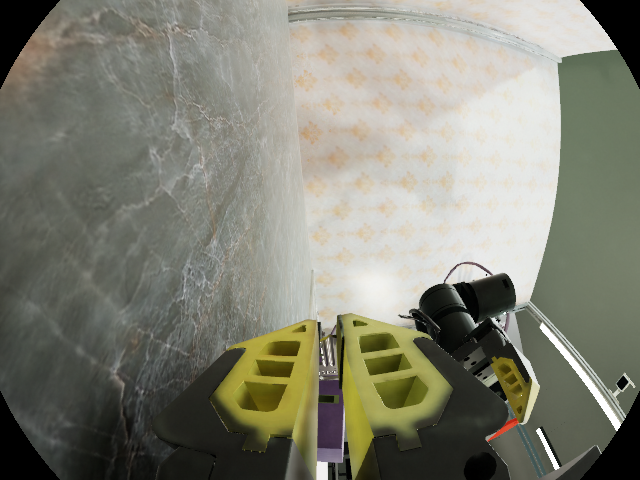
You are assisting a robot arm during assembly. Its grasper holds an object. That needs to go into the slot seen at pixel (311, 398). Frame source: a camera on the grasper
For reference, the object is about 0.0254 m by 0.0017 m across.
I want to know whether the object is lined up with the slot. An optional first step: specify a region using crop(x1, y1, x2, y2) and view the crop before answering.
crop(240, 270, 390, 420)
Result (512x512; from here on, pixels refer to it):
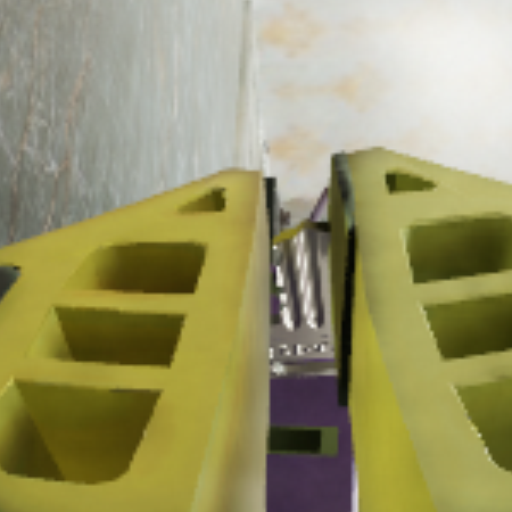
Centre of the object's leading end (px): [318, 371]
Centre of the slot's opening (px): [244, 438]
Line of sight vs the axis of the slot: 28°
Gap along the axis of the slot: 25.9 mm
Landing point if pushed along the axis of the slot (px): [324, 439]
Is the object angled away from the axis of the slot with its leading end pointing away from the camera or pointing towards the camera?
Away
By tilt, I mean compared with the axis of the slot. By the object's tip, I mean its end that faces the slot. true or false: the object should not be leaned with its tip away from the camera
true
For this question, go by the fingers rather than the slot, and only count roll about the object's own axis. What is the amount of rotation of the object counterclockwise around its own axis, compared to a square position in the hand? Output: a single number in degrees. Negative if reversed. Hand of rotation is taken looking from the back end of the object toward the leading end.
1
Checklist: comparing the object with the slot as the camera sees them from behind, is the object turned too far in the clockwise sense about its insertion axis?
No
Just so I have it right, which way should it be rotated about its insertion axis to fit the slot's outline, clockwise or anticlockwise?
Clockwise
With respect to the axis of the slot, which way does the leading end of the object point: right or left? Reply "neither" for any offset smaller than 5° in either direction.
neither
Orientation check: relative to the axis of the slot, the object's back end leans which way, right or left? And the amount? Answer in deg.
Left, 1°
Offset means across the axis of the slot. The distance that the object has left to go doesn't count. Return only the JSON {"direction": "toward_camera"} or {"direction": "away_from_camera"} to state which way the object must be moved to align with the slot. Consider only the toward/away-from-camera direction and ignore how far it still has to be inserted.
{"direction": "away_from_camera"}
